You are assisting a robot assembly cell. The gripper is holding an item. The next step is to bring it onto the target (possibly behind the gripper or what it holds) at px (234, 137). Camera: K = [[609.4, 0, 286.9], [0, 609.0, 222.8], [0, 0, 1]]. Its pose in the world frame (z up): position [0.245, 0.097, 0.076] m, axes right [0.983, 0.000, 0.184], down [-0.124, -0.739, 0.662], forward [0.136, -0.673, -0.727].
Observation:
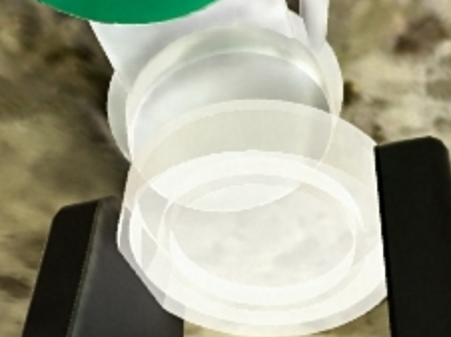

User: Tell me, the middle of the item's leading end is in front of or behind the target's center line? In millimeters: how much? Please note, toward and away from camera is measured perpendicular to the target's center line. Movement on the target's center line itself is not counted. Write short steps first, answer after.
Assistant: Leading end at (265, 210), target at (234, 137)
Gap along the axis ≈ 12.4 mm
Pushed straight on, it lands at (250, 149)
Its miss has a component of 15.0 px away from the viewer
Scale that way ≈ 6.32 px/mm
Offset = 15.0 / 6.32 = 2.4 mm
Answer: 2.4 mm behind
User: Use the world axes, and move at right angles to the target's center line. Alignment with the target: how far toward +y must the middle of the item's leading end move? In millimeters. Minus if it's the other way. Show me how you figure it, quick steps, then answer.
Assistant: Move to the right ≈ -1.7 mm, along [0.99, 0.14, 0.00]
Move away from the viewer ≈ -2.4 mm, along [0.14, -0.99, 0.00]
y: -1.7 × 0.14 + -2.4 × -0.99 = 2.1 mm
Answer: 2.1
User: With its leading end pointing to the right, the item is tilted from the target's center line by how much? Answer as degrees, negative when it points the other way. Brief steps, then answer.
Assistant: Leading end at (265, 210)
10 mm back along its center line: (260, 278)
If it were straight, that would be at (280, 271)
The difference has a component of 20.4 px to the left
At about 9.47 px/mm, that's 20.4 / 9.47 = 2.2 mm
Its tail end leans asin(2.2 / 10) = 13° that way, so its leading end points to the right
Answer: 13
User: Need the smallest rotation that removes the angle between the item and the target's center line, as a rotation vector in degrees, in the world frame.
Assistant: [-5, 12, 0]
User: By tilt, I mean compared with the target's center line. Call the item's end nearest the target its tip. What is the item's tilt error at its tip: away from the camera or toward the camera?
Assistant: The tip is off by 3° toward the camera.
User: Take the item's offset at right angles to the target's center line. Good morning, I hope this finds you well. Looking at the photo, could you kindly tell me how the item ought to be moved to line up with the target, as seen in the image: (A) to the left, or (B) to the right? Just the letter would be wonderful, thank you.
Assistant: A
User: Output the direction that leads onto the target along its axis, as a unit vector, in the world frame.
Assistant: [0.00, 0.00, -1.00]
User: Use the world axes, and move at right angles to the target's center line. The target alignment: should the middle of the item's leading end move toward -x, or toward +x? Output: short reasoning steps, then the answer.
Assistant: Move to the right ≈ -1.7 mm, along [0.99, 0.14, 0.00]
Move away from the viewer ≈ -2.4 mm, along [0.14, -0.99, 0.00]
x: -1.7 × 0.99 + -2.4 × 0.14 = -2.0 mm
Answer: -x
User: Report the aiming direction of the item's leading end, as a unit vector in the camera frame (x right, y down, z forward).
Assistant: [0.02, -0.73, 0.68]
